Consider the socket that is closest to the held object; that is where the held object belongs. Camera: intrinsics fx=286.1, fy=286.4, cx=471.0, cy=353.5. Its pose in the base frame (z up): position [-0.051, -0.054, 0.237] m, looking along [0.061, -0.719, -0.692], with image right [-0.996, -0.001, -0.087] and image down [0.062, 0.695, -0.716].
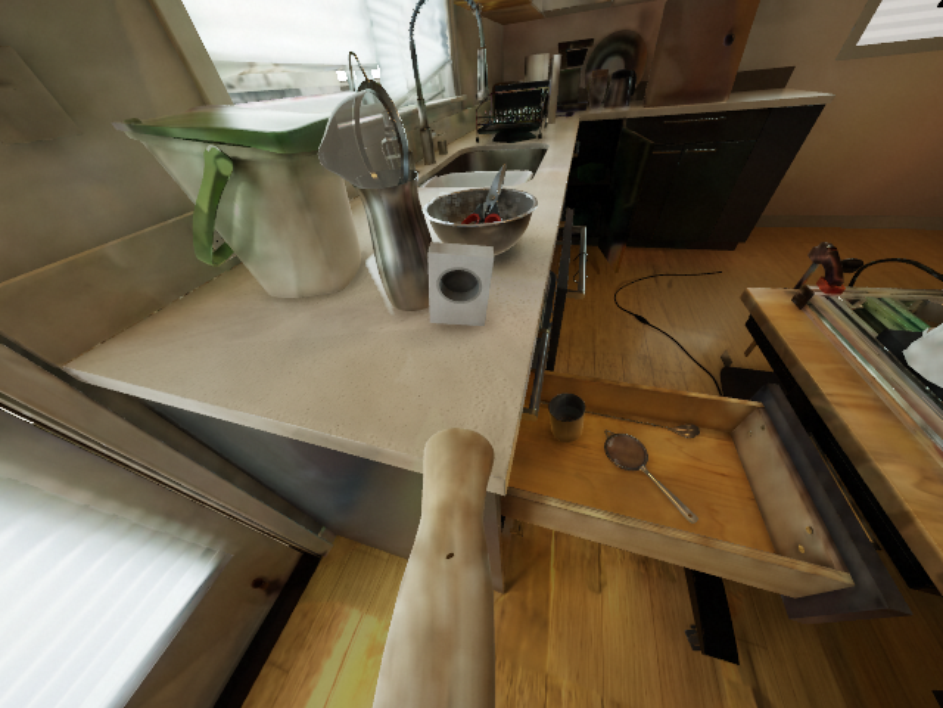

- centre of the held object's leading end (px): [459, 447]
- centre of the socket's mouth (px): [459, 286]
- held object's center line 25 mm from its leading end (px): [456, 479]
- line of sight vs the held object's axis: 46°
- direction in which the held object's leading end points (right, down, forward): [0.03, -0.47, 0.88]
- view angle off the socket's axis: 31°
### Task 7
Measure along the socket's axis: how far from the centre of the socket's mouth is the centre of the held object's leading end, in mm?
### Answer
Unclear from this far: roughly 172 to 208 mm. A closer look would help.
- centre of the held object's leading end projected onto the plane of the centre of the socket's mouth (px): [465, 287]
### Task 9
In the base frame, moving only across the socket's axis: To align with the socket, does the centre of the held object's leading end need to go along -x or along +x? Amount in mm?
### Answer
6.7 mm +x
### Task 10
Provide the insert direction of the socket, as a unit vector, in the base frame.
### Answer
[0.00, -1.00, 0.00]
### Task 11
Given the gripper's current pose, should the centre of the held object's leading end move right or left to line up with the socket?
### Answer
left
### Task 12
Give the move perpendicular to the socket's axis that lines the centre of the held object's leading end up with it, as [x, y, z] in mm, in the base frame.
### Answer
[6.7, 0.0, 1.4]
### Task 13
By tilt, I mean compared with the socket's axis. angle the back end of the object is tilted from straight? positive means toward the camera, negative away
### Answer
+16°
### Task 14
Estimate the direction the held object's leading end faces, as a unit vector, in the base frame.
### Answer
[-0.01, -0.96, -0.28]
